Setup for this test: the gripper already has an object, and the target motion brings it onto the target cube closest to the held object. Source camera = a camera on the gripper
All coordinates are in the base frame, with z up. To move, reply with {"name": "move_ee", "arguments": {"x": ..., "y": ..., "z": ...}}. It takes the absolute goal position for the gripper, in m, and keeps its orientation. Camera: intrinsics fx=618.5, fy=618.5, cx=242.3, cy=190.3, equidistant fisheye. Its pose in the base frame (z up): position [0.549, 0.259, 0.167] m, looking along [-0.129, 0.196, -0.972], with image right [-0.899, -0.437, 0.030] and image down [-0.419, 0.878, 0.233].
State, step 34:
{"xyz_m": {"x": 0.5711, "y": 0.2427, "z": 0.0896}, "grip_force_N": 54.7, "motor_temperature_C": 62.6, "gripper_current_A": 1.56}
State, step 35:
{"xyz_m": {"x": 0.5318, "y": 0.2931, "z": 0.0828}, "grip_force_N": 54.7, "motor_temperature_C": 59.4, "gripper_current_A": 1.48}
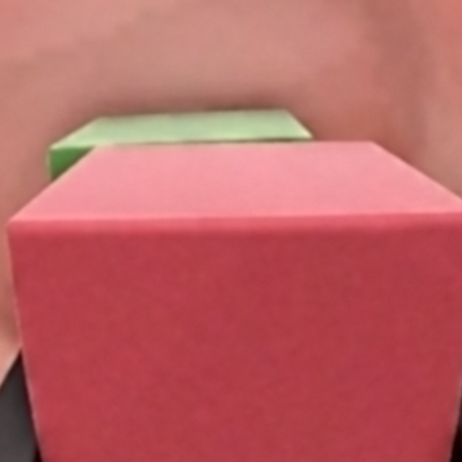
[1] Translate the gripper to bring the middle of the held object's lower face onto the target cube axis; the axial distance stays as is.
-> {"name": "move_ee", "arguments": {"x": 0.5405, "y": 0.2976, "z": 0.0828}}

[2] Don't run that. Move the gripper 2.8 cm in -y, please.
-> {"name": "move_ee", "arguments": {"x": 0.5318, "y": 0.2651, "z": 0.0828}}
